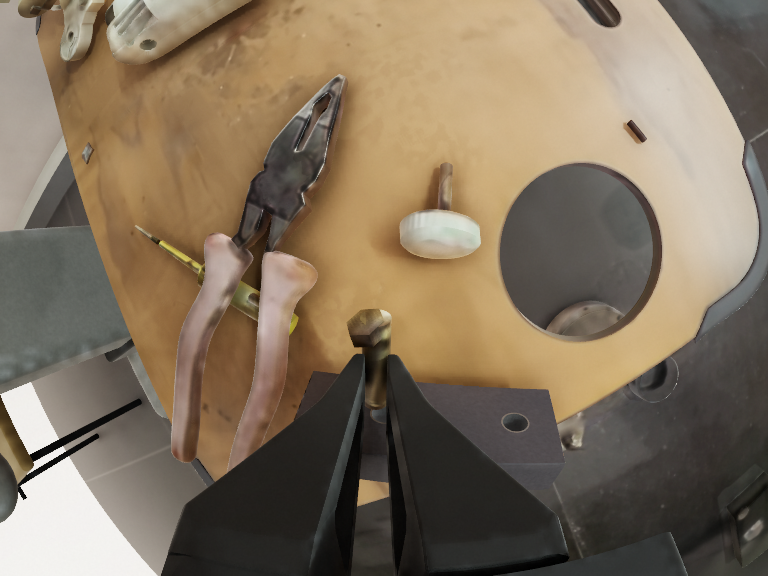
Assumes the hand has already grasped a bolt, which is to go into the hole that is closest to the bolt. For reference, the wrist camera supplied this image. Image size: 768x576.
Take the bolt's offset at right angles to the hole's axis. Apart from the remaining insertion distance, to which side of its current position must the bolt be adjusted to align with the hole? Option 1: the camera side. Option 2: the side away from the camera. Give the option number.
2
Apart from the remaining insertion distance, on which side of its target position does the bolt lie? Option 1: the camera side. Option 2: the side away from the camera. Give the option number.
1
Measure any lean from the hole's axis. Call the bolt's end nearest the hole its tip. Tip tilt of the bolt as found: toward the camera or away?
As found, the tip is tilted 4° away from the camera.
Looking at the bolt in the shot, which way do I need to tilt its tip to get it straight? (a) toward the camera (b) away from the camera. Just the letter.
a
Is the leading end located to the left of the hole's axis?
yes
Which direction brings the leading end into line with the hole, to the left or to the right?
right
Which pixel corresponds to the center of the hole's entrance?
(385, 413)
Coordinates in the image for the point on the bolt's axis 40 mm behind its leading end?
(373, 317)
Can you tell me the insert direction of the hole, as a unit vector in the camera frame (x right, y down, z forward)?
[0.00, 0.85, 0.53]
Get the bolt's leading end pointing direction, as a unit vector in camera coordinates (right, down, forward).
[0.00, 0.81, 0.59]
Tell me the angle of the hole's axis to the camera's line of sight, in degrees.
39°
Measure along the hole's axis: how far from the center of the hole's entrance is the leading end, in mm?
8.7 mm
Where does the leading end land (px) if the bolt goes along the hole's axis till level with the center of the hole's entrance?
(375, 418)
